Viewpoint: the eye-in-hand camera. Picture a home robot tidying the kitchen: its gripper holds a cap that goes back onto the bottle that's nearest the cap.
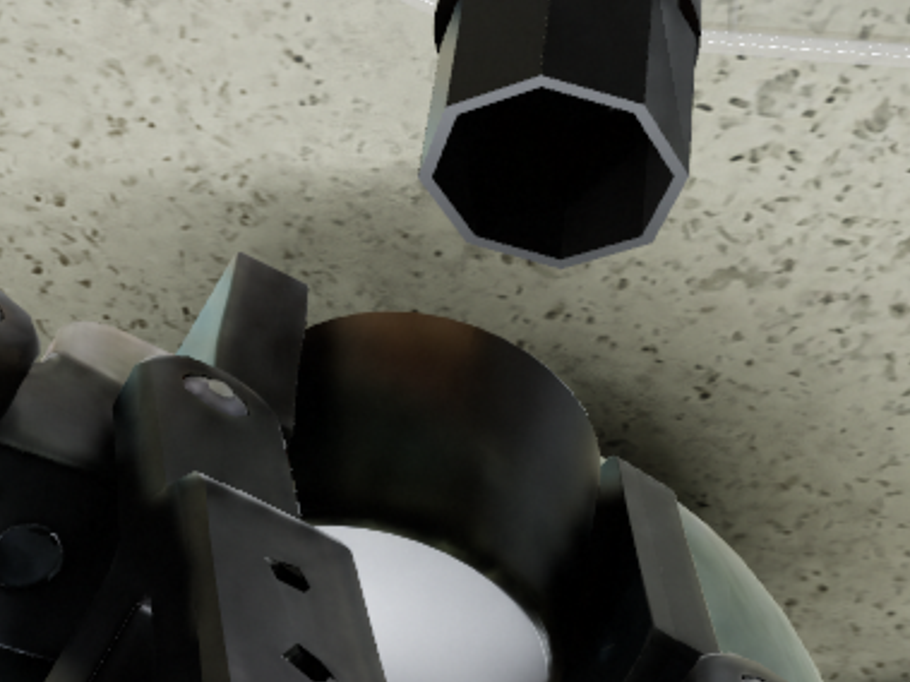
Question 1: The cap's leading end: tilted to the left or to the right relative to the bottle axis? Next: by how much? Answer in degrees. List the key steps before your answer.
Leading end at [420, 445]
20 mm back along its center line: [374, 607]
If it were straight, that would be at [392, 628]
The difference has a component of 19.8 px to the left
At about 11.6 px/mm, that's 19.8 / 11.6 = 1.7 mm
Its tail end leans asin(1.7 / 20) = 5° that way, so its leading end points to the right
=> right, 5 deg

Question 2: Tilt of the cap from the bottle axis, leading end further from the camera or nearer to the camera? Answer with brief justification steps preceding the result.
Leading end at [420, 445]
20 mm back along its center line: [374, 607]
If it were straight, that would be at [392, 628]
The difference has a component of 15.6 px nearer to the camera
At about 6.21 px/mm, that's 15.6 / 6.21 = 2.5 mm
Its tail end leans asin(2.5 / 20) = 7° that way, so its leading end points further from the camera
=> further

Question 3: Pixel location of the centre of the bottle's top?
[550, 177]

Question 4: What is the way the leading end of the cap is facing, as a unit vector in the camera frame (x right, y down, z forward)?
[0.23, -0.64, 0.73]

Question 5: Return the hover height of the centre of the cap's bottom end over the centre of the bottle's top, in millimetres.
37.3 mm

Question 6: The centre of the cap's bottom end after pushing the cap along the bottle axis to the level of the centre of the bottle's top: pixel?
[464, 164]
